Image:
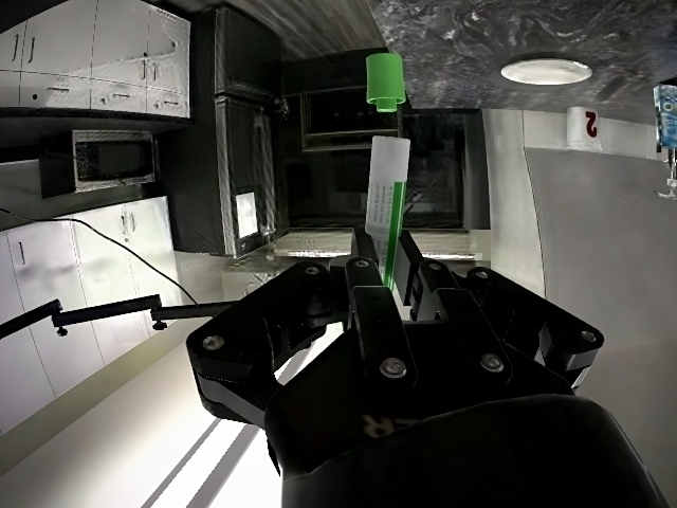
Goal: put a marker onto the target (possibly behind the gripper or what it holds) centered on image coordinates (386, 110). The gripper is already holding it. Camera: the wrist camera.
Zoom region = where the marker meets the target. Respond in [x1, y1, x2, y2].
[330, 80, 460, 210]
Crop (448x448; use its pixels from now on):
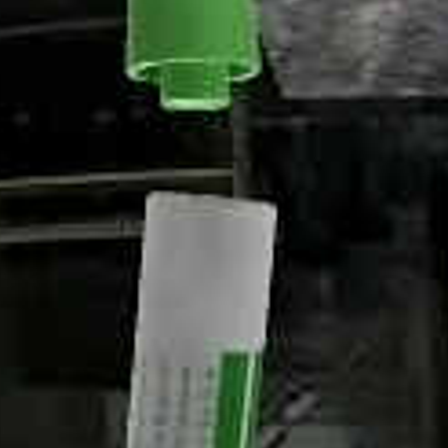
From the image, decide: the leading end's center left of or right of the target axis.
right
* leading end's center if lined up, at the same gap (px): (199, 203)
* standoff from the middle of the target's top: 14 mm
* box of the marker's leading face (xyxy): [147, 191, 276, 204]
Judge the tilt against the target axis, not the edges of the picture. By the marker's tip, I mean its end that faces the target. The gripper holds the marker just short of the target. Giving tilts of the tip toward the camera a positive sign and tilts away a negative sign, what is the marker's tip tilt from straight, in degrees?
+6°
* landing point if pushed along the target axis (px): (207, 93)
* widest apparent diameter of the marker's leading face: 130 px
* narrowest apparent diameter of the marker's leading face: 3 px
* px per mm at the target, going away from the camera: 1.2
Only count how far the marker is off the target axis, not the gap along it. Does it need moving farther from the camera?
Yes.
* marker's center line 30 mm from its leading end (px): (192, 421)
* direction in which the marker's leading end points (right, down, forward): [0.06, -0.93, -0.36]
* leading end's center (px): (212, 197)
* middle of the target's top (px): (195, 105)
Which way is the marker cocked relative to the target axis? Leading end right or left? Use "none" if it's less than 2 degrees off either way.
right
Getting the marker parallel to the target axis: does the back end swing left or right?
right
